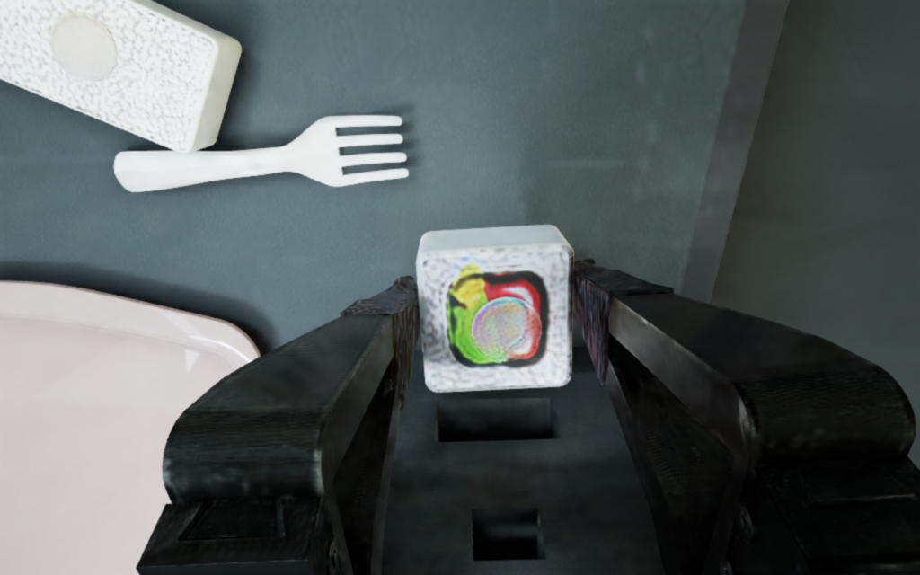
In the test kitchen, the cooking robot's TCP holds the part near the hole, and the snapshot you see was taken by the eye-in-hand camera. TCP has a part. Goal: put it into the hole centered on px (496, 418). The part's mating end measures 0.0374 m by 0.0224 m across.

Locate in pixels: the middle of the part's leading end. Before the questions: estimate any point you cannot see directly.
(496, 373)
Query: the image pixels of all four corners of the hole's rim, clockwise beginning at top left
(436, 400), (552, 397), (563, 439), (433, 442)
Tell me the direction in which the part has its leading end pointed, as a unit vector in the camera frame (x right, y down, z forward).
[0.04, 0.95, 0.31]
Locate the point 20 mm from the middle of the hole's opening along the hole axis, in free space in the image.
(495, 362)
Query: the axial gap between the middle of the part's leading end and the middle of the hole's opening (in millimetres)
26.3
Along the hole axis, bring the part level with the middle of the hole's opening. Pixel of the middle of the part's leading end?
(497, 454)
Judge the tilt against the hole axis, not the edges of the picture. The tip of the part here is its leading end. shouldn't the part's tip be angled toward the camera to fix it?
no
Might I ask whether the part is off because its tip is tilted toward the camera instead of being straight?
Yes
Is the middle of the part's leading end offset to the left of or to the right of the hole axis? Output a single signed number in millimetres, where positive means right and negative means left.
0.1
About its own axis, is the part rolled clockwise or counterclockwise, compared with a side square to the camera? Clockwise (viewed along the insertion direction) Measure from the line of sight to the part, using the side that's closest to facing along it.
counterclockwise
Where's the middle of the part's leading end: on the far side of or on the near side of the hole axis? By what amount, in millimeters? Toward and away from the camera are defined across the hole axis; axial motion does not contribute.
18.2 mm to the near side
